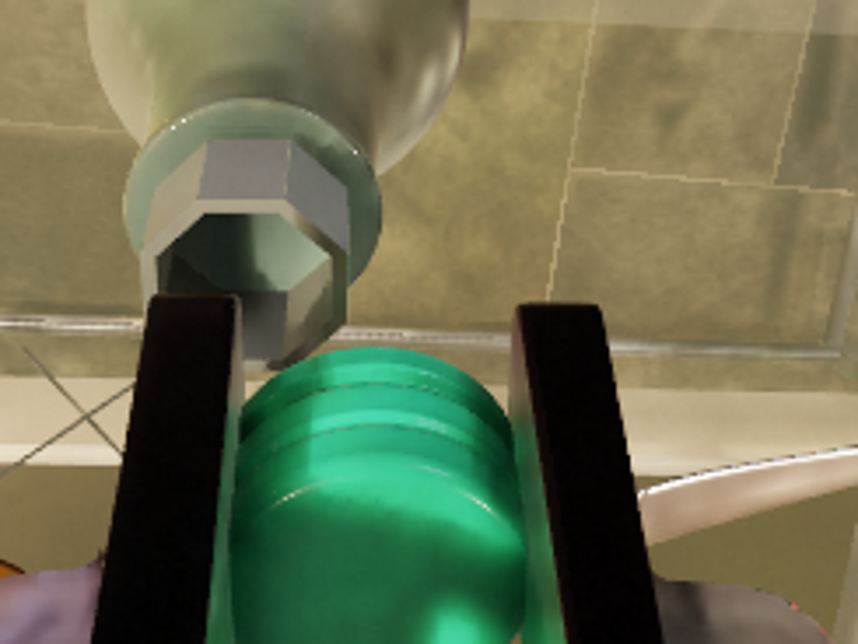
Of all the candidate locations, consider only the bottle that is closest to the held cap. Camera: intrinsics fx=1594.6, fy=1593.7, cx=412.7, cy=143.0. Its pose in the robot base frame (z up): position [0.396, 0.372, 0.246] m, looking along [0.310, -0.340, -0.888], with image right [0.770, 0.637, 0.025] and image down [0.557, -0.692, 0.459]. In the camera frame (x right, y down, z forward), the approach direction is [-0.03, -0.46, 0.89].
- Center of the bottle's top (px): [244, 289]
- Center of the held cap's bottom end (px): [370, 466]
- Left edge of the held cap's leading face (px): [220, 461]
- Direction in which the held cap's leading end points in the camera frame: [-0.05, -0.47, 0.88]
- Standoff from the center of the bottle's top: 16.8 mm
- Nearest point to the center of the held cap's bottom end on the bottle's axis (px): [230, 398]
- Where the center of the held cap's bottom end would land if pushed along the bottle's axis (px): [369, 352]
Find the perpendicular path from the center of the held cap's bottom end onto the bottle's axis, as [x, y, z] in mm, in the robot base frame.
[-13.5, -1.7, 0.0]
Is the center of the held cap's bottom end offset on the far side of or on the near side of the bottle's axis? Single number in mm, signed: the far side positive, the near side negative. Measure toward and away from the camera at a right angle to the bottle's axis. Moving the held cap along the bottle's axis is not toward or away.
6.3
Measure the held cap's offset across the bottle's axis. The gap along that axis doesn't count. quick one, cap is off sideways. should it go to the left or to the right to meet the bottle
to the left
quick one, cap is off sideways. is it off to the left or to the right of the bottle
to the right
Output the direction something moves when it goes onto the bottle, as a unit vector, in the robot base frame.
[0.00, 0.00, -1.00]
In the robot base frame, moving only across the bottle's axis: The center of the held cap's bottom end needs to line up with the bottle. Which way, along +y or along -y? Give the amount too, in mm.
-y, 1.7 mm
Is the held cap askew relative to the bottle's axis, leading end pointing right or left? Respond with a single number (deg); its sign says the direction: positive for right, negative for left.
-1
